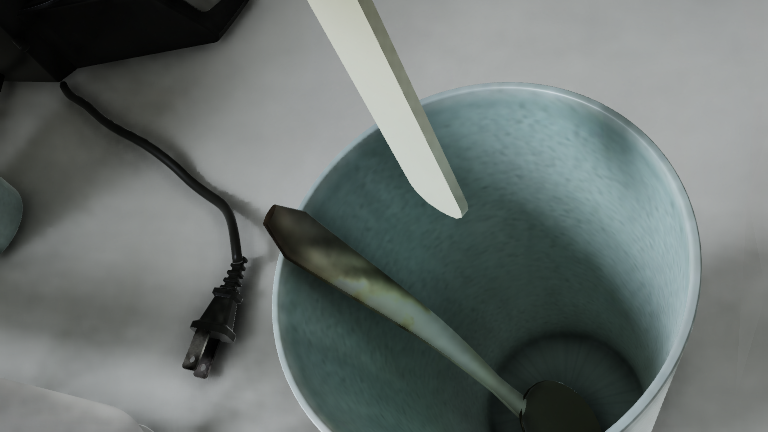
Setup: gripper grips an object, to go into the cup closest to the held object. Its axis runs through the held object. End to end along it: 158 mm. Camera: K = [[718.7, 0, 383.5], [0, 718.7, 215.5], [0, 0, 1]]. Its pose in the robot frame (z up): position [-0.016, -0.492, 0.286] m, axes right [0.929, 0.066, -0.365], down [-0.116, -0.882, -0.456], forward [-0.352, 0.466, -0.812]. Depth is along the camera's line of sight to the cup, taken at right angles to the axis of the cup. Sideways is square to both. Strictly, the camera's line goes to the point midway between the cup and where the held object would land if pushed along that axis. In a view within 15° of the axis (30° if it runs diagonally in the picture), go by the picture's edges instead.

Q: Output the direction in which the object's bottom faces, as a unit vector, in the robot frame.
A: [-0.02, -0.07, -1.00]

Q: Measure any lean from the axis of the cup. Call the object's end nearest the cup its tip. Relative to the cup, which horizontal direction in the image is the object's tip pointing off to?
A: Left

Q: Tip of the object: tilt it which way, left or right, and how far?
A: 3° to the right

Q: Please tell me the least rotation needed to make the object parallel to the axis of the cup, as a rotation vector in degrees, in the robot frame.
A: [4, -1, 0]

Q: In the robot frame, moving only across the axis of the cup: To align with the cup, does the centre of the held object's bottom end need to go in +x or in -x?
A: +x

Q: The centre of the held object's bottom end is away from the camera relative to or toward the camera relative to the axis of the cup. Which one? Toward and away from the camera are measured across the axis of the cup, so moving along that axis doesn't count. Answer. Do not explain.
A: away

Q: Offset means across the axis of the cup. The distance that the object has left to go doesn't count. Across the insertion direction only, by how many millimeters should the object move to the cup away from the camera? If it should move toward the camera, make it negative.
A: -12 mm

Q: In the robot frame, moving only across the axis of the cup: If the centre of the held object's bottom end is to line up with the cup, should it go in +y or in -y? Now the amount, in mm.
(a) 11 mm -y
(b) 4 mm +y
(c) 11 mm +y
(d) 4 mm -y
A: a

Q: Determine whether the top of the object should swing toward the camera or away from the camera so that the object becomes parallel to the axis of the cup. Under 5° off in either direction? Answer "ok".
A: ok

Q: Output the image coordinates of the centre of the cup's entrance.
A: (463, 259)

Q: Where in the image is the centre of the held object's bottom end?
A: (446, 208)

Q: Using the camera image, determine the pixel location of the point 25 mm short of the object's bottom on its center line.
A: (409, 137)

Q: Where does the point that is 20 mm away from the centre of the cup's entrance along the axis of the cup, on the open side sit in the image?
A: (433, 215)

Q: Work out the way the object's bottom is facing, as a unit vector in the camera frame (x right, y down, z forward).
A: [0.34, 0.52, 0.79]

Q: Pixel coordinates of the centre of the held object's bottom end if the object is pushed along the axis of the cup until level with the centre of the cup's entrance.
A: (448, 213)

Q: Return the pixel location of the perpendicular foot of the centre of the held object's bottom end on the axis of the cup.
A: (461, 255)

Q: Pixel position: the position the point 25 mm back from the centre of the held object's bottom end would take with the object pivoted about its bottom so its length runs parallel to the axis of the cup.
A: (406, 145)
